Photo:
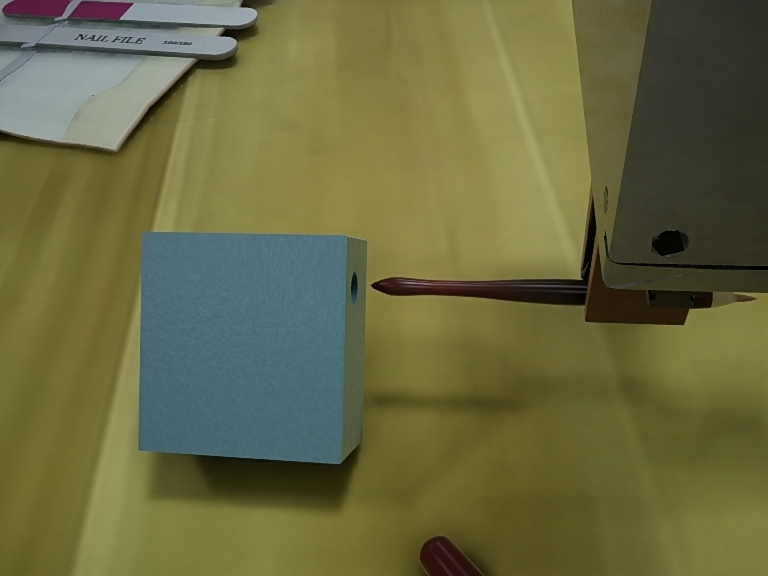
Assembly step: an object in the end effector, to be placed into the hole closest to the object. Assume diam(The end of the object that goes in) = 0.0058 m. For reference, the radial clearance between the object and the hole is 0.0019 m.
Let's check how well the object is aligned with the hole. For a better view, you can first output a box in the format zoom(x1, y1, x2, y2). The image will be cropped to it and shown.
zoom(330, 210, 470, 350)
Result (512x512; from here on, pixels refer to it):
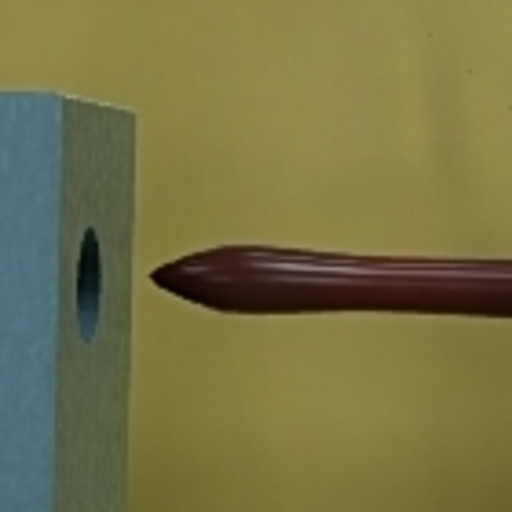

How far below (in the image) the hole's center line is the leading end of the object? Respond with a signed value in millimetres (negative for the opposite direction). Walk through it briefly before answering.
Leading end at (147, 276), hole at (89, 285)
Gap along the axis ≈ 4.3 mm
Pushed straight in, it lands at (96, 274)
Its miss has a component of 10.7 px up in the image
Scale that way ≈ 12.2 px/mm
Offset = 10.7 / 12.2 = 0.9 mm
Final answer: -0.9

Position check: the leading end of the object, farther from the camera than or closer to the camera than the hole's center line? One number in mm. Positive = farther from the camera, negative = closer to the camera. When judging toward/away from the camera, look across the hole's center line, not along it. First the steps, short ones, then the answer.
Leading end at (147, 276), hole at (89, 285)
Gap along the axis ≈ 4.3 mm
Pushed straight in, it lands at (96, 274)
Its miss has a component of 7.5 px farther from the camera
Scale that way ≈ 2.46 px/mm
Offset = 7.5 / 2.46 = 3.0 mm
Final answer: 3.0

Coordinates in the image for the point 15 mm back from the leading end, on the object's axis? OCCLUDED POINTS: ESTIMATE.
(329, 282)

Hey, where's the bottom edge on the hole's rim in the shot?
(87, 344)

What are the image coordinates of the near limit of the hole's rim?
(76, 285)

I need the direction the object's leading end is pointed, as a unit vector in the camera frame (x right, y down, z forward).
[-0.99, -0.03, 0.13]

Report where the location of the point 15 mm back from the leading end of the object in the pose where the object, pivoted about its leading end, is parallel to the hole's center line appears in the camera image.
(328, 281)
